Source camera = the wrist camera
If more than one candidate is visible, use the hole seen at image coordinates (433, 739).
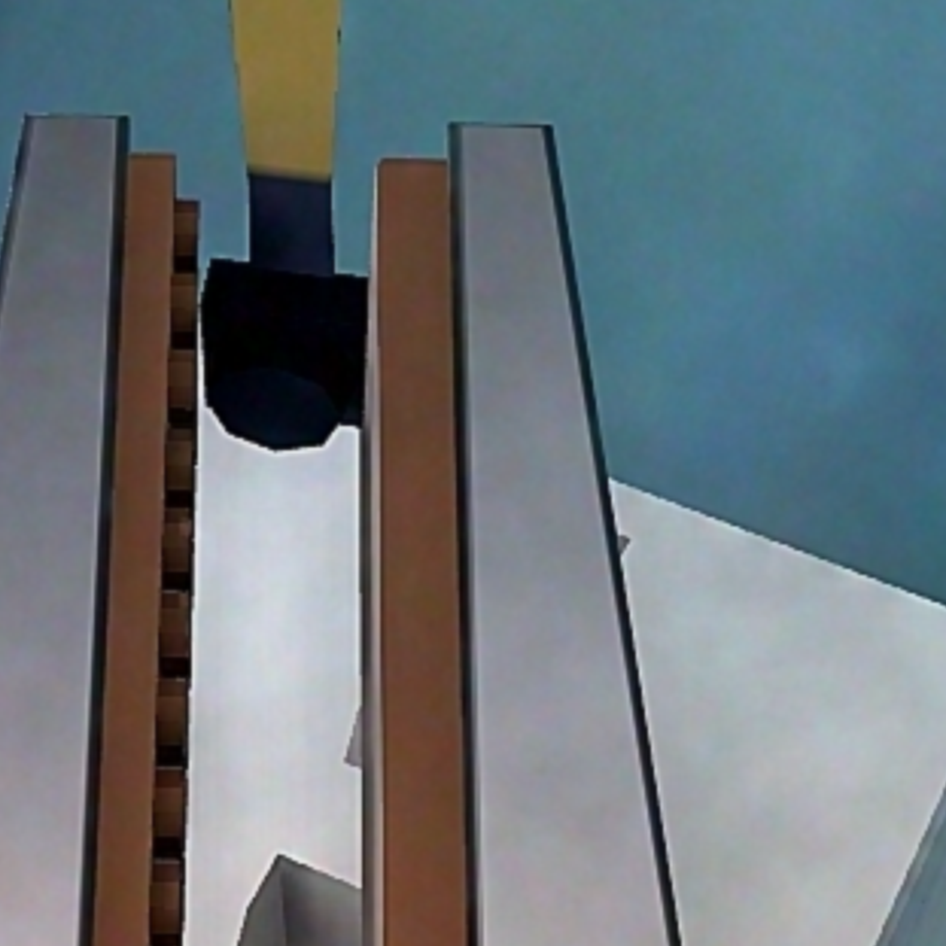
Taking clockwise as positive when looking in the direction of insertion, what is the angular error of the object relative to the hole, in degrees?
-17°
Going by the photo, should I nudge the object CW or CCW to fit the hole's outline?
Nudge it 17° CW.
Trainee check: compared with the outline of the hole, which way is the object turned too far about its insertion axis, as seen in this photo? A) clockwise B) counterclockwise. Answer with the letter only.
B
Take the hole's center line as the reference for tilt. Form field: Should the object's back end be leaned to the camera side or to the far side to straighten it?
The back end should be leaned 2° to the camera side.
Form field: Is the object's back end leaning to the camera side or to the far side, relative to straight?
The back end leans 2° to the far side.
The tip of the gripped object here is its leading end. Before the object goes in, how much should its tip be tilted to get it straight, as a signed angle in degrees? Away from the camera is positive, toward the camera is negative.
+2°
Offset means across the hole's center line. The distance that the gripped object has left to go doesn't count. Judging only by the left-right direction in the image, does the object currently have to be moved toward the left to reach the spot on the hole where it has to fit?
No
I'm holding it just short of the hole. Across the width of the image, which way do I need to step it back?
To the right.
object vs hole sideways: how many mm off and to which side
6.5 mm, left
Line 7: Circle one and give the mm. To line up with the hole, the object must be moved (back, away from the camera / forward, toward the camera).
Back, away from the camera, 1.9 mm
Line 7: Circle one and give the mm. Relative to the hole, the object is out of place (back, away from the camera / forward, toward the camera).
Forward, toward the camera, 1.9 mm
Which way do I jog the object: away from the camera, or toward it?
away
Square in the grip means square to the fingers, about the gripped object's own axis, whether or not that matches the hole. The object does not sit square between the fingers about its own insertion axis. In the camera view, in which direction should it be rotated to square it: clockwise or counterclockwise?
Counterclockwise
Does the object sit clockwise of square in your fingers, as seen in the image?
Yes
